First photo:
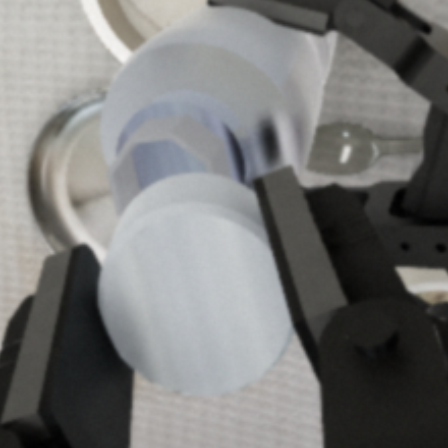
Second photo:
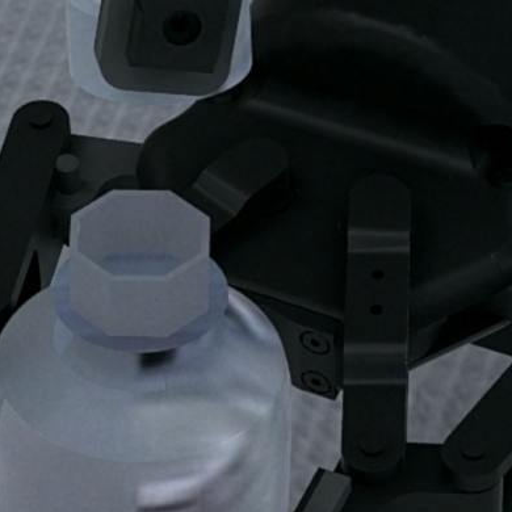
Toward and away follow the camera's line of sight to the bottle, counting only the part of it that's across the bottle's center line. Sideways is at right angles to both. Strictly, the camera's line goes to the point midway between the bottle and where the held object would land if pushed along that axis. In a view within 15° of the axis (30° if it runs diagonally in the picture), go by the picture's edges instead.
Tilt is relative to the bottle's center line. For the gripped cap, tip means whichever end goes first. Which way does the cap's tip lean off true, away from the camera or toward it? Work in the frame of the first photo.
Away
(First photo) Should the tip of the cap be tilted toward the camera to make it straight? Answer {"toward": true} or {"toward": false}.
{"toward": true}
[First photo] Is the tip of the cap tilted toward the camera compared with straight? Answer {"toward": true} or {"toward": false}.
{"toward": false}
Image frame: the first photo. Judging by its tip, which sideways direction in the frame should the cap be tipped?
Right
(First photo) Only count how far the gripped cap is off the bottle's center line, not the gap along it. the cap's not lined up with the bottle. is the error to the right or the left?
to the right
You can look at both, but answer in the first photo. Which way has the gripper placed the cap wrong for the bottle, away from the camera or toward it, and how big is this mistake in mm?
Toward the camera, 6.6 mm.
